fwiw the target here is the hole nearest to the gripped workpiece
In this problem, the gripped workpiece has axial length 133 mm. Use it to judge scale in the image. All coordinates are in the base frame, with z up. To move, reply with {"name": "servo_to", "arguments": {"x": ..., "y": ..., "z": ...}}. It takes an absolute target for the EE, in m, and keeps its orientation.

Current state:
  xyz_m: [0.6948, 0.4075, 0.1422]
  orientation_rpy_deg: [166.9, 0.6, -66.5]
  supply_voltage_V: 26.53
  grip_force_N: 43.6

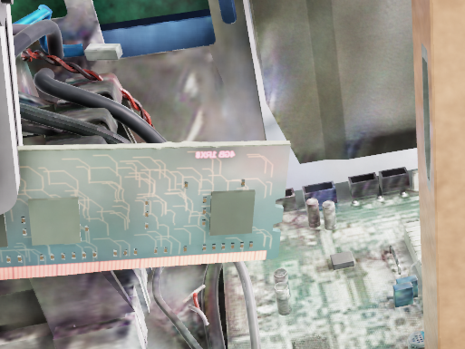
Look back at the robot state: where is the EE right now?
[0.6948, 0.4075, 0.1422]

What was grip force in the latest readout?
43.6 N
